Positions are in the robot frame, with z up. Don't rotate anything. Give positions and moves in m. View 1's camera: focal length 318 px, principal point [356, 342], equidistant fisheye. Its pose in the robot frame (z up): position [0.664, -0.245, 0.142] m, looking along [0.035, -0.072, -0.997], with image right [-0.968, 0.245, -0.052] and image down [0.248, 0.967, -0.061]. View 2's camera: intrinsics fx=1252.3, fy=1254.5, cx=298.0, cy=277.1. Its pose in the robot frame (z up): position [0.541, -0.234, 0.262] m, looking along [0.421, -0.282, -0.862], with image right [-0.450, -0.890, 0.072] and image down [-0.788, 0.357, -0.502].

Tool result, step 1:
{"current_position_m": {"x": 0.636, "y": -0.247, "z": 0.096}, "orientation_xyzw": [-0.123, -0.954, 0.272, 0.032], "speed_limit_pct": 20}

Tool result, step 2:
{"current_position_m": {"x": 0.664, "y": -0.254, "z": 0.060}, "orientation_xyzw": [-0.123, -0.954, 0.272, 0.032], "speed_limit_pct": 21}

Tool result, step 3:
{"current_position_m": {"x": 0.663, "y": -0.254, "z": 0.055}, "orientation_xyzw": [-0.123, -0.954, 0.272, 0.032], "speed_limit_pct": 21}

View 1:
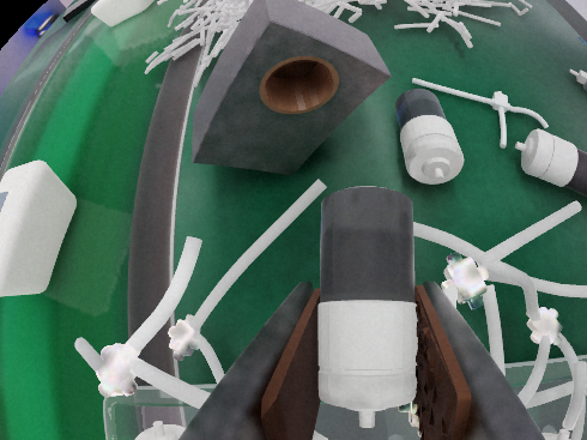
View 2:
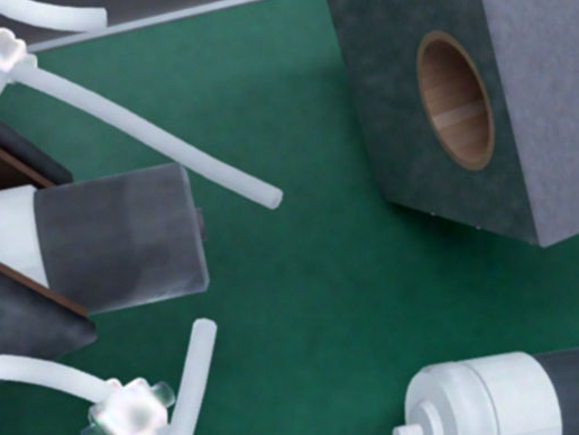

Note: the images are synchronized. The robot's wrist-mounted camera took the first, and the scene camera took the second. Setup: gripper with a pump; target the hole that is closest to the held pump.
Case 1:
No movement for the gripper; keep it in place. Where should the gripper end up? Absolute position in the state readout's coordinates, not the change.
{"x": 0.663, "y": -0.254, "z": 0.055}

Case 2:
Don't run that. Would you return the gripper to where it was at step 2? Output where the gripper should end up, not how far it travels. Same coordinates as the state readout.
{"x": 0.664, "y": -0.254, "z": 0.060}

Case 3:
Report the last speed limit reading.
21%
